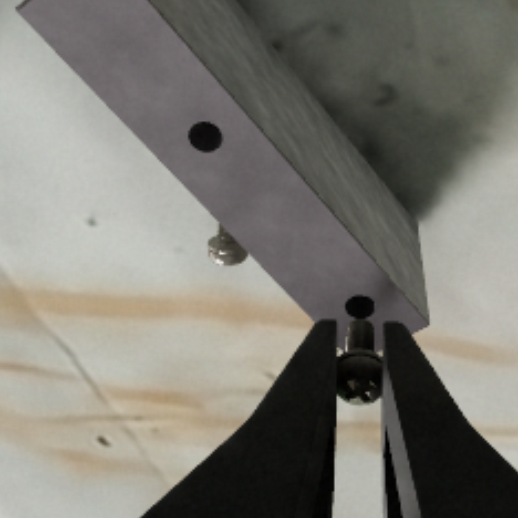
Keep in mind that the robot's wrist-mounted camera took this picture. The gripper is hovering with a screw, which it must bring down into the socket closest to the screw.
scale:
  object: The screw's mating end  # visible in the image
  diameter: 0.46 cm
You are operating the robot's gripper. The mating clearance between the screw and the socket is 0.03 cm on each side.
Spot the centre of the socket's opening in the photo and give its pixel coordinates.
(360, 307)
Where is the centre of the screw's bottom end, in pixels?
(360, 328)
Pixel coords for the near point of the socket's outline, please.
(360, 295)
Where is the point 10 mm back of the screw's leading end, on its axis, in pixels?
(359, 369)
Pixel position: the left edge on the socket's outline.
(344, 307)
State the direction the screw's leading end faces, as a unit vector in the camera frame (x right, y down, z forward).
[0.03, -0.43, 0.90]
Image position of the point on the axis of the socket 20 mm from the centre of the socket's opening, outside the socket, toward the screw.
(360, 395)
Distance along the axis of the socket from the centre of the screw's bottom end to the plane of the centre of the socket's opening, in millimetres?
3.4 mm
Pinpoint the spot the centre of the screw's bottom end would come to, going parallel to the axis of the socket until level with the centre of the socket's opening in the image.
(360, 315)
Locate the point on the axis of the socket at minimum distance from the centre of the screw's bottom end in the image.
(360, 320)
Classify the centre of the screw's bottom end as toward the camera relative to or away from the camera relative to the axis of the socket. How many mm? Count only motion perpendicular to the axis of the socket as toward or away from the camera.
1.8 mm away
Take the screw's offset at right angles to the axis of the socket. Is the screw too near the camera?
No
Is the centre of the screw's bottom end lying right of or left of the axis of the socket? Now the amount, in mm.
0.1 mm right
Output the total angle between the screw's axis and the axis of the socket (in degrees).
2.4
